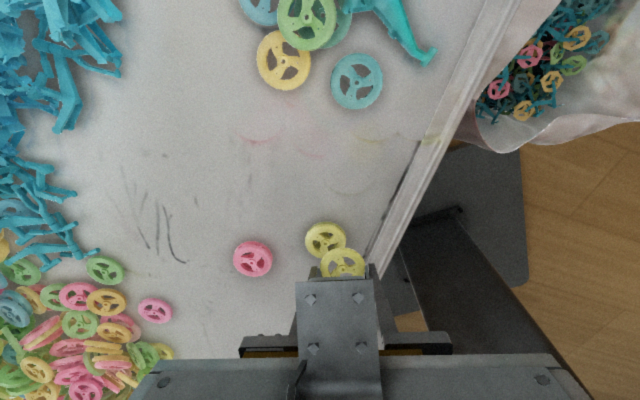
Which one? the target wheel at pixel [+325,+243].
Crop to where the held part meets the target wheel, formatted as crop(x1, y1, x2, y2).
crop(280, 180, 410, 310)
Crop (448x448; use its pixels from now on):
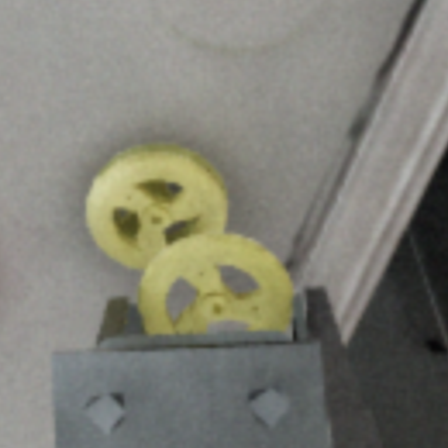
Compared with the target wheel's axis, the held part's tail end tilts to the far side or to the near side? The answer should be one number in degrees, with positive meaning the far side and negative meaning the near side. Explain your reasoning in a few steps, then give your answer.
Leading end at [214, 294]
10 mm back along its center line: [216, 325]
If it were straight, that would be at [217, 329]
The difference has a component of 3.8 px to the near side
At about 4.01 px/mm, that's 3.8 / 4.01 = 0.9 mm
Its tail end leans asin(0.9 / 10) = 5° that way, so its leading end points to the far side
Answer: -5
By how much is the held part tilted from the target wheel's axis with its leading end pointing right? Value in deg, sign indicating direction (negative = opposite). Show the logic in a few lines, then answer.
Leading end at [214, 294]
10 mm back along its center line: [216, 325]
If it were straight, that would be at [217, 329]
The difference has a component of 0.1 px left
At about 5.31 px/mm, that's 0.1 / 5.31 = 0.0 mm
Its tail end leans asin(0.0 / 10) = 0° that way
Answer: 0
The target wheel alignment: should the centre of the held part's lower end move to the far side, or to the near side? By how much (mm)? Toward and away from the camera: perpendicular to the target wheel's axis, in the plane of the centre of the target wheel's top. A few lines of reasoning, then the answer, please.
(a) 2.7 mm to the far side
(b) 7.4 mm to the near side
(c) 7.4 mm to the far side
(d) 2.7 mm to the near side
Leading end at [214, 294], target wheel at [155, 220]
Gap along the axis ≈ 20.7 mm
Pushed straight on, it lands at [210, 229]
Its miss has a component of 10.1 px to the far side
Scale that way ≈ 3.73 px/mm
Offset = 10.1 / 3.73 = 2.7 mm
Answer: d
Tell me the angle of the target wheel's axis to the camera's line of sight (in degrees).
37 degrees
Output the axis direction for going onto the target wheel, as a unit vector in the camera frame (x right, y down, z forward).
[0.03, -0.47, 0.88]
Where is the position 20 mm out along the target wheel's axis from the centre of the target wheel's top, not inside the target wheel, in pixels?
[154, 281]
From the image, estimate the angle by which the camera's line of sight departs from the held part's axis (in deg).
36 degrees
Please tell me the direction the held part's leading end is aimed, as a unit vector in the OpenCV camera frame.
[0.03, -0.39, 0.92]
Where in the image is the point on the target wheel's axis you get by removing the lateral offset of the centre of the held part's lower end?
[154, 284]
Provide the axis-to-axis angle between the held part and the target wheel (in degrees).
5 degrees
